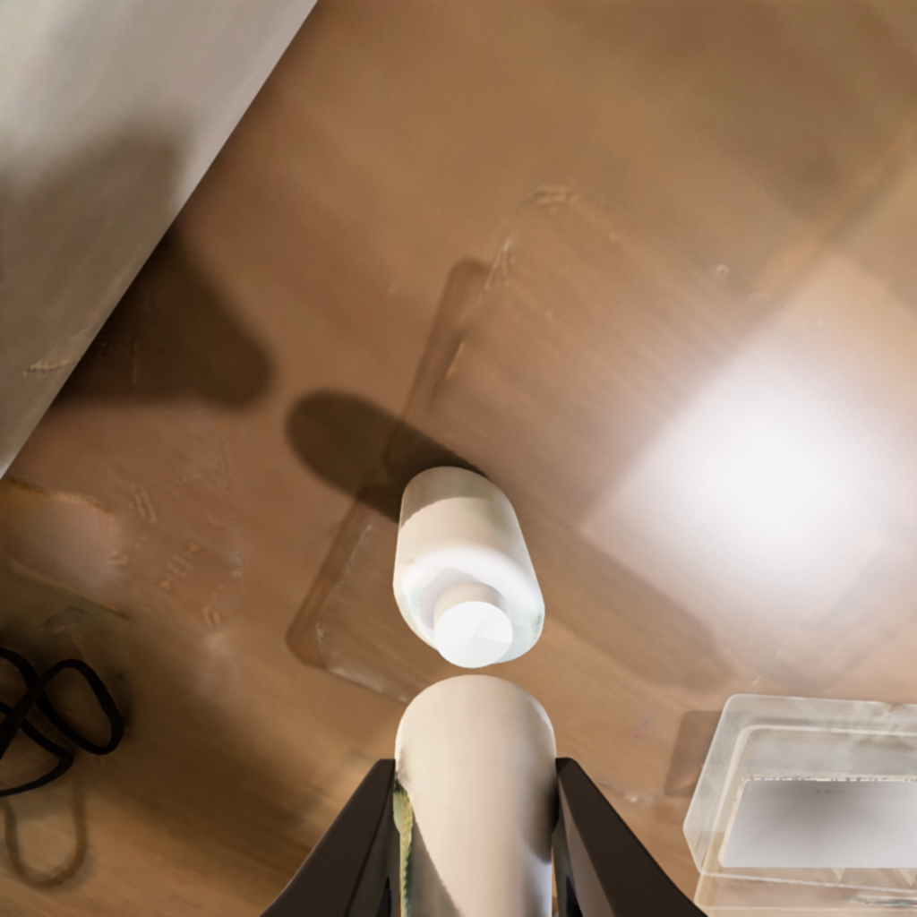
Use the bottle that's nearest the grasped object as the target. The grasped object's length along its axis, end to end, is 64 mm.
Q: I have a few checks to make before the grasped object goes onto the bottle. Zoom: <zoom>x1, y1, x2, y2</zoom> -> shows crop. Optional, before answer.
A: <zoom>230, 397, 750, 917</zoom>
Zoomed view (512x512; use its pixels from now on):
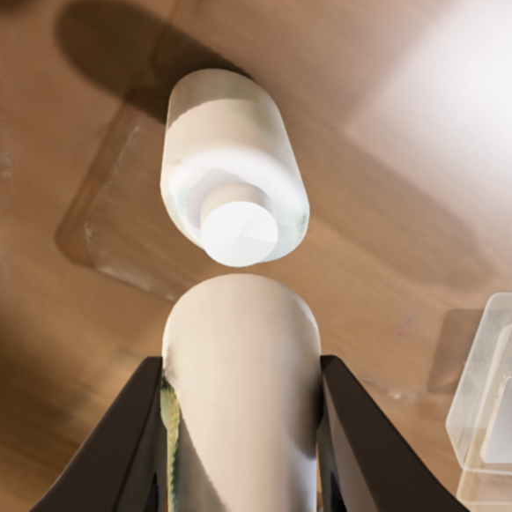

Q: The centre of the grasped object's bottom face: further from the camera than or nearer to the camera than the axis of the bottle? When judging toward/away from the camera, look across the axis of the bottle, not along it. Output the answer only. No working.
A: Nearer

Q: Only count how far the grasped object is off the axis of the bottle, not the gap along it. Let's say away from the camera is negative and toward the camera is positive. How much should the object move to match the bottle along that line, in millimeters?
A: -2.9 mm

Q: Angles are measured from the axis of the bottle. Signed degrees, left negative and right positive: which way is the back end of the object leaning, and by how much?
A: -4°

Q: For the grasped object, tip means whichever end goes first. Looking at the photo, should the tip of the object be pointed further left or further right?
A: It should be pointed further left.

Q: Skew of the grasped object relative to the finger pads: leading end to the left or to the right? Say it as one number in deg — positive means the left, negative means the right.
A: -1

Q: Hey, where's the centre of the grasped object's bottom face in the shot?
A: [241, 334]

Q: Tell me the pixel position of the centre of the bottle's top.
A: [239, 234]

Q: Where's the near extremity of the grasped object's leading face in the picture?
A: [235, 270]

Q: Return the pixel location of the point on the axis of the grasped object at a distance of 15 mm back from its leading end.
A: [241, 412]

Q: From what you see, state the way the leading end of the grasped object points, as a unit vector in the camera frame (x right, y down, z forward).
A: [0.03, -0.33, 0.94]

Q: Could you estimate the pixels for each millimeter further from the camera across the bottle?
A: 4.2

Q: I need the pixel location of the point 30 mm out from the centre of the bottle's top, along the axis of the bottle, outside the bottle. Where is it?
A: [250, 339]

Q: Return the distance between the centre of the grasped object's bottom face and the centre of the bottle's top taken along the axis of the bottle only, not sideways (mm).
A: 32.2
